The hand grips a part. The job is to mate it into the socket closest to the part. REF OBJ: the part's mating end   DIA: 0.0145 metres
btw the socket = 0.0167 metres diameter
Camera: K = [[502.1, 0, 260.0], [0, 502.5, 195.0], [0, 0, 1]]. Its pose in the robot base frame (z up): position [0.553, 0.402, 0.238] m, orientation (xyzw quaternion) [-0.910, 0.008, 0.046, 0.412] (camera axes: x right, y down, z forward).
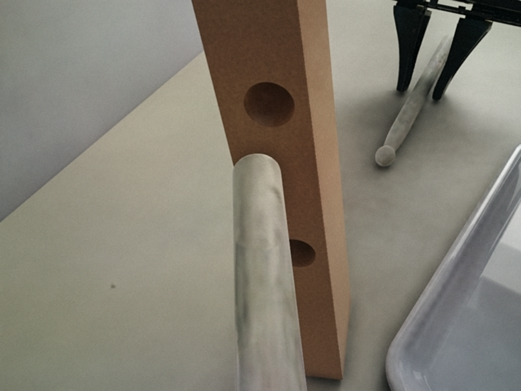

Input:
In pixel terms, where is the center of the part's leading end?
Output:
(256, 168)
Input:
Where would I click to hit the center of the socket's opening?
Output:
(268, 105)
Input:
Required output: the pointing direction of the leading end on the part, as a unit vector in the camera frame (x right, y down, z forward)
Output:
[-0.05, -0.69, 0.72]
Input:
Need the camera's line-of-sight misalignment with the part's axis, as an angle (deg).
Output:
41
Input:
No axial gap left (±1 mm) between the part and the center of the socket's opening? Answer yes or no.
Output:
no
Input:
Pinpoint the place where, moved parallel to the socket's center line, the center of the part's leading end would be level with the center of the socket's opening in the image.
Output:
(270, 129)
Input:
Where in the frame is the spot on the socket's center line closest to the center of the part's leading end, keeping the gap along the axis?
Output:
(254, 144)
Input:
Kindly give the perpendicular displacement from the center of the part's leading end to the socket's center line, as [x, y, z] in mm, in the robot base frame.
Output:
[0.3, -0.1, 9.1]
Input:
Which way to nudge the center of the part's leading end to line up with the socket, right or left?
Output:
left
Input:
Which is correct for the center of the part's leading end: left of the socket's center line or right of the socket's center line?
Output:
right
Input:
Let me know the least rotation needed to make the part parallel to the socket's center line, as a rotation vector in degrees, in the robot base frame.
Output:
[-3, 1, -15]
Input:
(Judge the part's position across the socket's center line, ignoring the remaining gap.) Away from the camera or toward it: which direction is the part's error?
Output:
Away from the camera.
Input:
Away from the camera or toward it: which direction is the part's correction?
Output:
Toward the camera.
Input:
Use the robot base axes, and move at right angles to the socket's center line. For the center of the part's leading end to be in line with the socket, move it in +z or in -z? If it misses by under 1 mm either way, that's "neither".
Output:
+z
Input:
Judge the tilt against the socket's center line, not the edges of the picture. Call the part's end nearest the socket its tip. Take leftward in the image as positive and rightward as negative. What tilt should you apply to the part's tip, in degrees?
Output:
-15°
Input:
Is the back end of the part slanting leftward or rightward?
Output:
It slants rightward.
